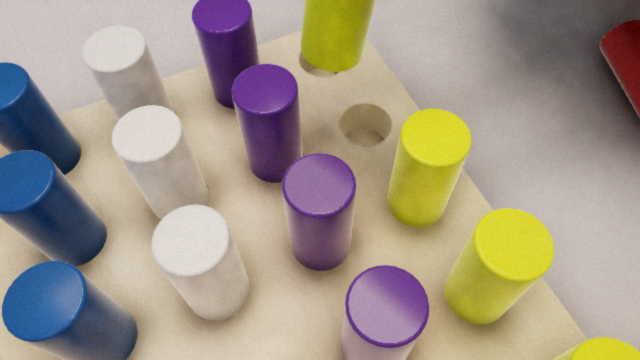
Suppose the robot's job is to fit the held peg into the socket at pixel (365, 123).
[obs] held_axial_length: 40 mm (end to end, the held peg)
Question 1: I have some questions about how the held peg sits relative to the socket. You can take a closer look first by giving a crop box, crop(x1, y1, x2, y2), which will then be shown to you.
crop(190, 0, 440, 250)
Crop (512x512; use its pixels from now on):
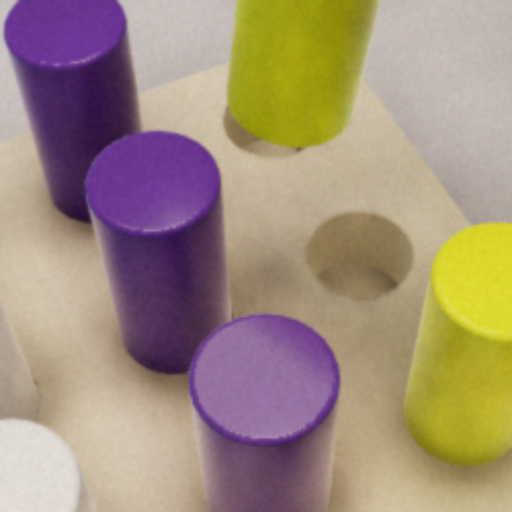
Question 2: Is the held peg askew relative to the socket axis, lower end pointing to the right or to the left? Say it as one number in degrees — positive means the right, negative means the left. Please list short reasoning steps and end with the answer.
Lower end at (290, 103)
10 mm back along its center line: (302, 31)
If it were straight, that would be at (291, 34)
The difference has a component of 10.9 px to the right
At about 9.64 px/mm, that's 10.9 / 9.64 = 1.1 mm
Its tail end leans asin(1.1 / 10) = 6° that way, so its lower end points to the left
So: -6
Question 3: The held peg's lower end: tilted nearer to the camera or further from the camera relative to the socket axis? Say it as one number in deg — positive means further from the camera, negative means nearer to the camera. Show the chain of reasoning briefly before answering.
Lower end at (290, 103)
10 mm back along its center line: (302, 31)
If it were straight, that would be at (291, 34)
The difference has a component of 4.8 px further from the camera
At about 6.88 px/mm, that's 4.8 / 6.88 = 0.7 mm
Its tail end leans asin(0.7 / 10) = 4° that way, so its lower end points nearer to the camera
So: -4
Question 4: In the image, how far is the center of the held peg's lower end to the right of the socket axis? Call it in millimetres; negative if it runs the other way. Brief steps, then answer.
Lower end at (290, 103), socket at (359, 252)
Gap along the axis ≈ 27.4 mm
Pushed straight in, it lands at (288, 249)
Its miss has a component of 71.1 px to the left
Scale that way ≈ 7.52 px/mm
Offset = 71.1 / 7.52 = 9.5 mm
So: -9.5
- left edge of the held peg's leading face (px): (226, 94)
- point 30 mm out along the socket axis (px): (377, 89)
